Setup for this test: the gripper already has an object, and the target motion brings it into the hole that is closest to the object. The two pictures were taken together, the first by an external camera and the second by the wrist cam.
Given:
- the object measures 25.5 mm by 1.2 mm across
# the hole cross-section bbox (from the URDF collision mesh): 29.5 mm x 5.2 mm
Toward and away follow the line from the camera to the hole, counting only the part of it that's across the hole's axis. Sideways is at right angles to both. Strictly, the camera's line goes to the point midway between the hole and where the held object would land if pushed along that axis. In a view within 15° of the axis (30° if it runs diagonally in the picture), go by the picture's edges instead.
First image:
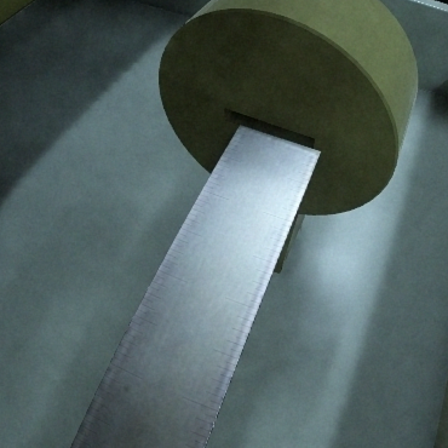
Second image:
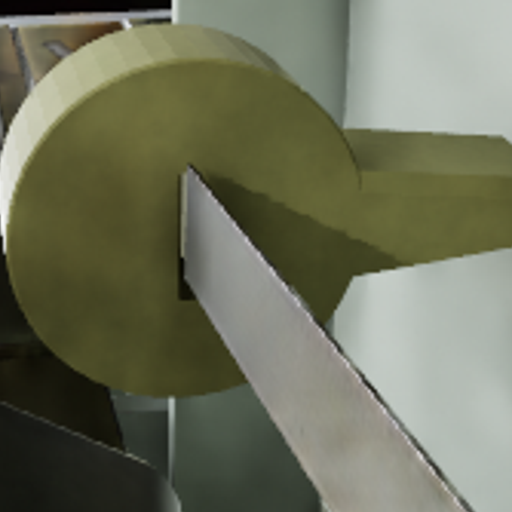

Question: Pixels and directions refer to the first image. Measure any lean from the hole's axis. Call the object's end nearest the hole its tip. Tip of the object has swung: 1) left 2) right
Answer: 1
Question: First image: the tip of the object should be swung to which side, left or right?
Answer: right
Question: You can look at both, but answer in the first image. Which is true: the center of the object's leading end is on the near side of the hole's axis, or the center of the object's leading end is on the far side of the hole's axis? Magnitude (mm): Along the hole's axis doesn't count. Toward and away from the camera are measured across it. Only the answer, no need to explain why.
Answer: 3 mm to the near side
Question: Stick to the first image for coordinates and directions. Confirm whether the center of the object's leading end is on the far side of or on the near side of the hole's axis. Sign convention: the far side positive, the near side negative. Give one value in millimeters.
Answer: -3
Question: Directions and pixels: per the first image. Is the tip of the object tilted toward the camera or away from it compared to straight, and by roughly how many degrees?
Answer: Toward the camera, 1.6°
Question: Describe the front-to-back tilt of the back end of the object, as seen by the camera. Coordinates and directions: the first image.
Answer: Leaning away from the camera
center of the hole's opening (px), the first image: (268, 129)
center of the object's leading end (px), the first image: (279, 139)
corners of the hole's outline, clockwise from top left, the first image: (224, 107), (314, 138), (313, 150), (224, 120)
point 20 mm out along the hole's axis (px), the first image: (239, 175)
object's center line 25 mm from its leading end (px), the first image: (247, 205)
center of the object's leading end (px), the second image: (188, 221)
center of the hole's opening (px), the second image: (190, 237)
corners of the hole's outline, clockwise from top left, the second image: (179, 173), (203, 172), (202, 299), (178, 300)
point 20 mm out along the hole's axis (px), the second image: (210, 275)
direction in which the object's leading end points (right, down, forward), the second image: [-0.23, -0.32, 0.92]
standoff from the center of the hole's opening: 3 mm
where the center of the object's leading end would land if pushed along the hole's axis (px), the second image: (184, 215)
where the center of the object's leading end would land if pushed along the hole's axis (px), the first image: (284, 131)
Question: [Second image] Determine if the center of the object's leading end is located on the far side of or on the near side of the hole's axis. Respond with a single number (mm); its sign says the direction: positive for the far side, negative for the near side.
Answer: -5
